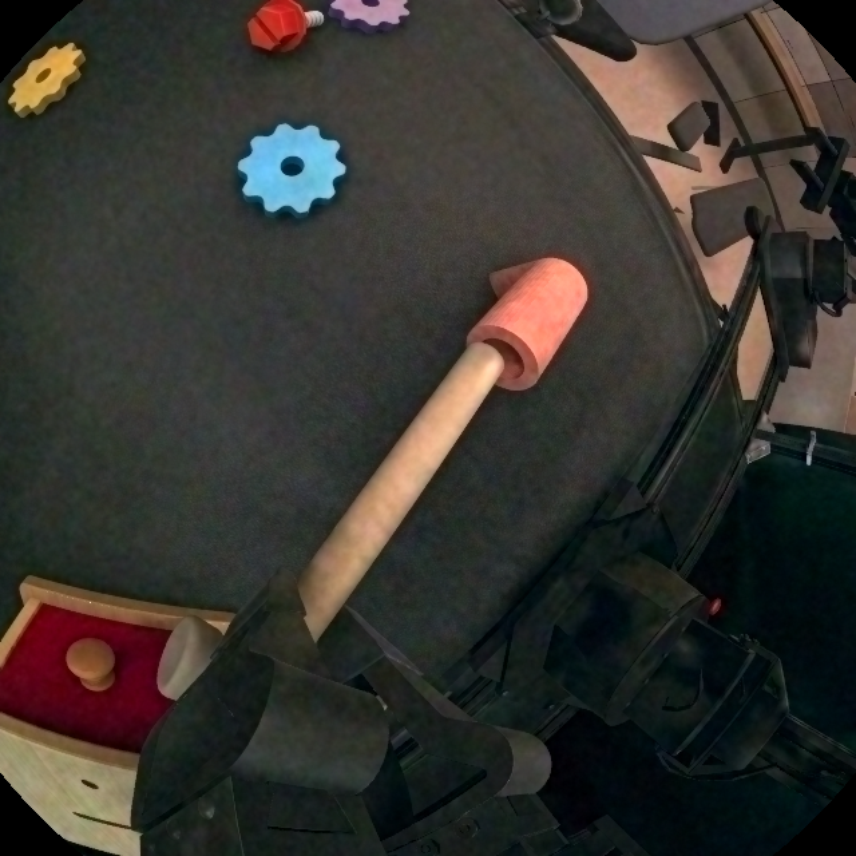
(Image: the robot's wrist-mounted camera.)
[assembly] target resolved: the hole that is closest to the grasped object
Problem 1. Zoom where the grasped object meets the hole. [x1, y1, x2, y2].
[370, 290, 620, 540]
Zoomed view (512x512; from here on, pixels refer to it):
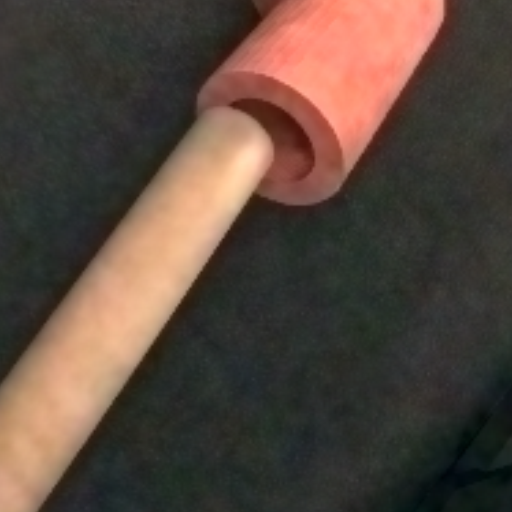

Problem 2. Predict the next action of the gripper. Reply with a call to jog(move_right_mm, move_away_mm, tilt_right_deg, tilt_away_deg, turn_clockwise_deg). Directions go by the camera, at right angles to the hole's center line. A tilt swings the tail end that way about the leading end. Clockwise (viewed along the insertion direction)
jog(5.0, 1.6, -4, -6, 0)

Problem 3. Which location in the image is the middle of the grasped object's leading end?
(240, 131)

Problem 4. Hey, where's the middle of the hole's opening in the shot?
(267, 141)

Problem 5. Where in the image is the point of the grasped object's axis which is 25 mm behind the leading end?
(171, 233)

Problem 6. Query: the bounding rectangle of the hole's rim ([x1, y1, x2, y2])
[222, 98, 314, 182]

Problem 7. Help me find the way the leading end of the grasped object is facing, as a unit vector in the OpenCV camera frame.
[0.54, -0.77, 0.34]

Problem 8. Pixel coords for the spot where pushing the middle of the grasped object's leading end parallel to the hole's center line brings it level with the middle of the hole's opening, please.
(249, 120)
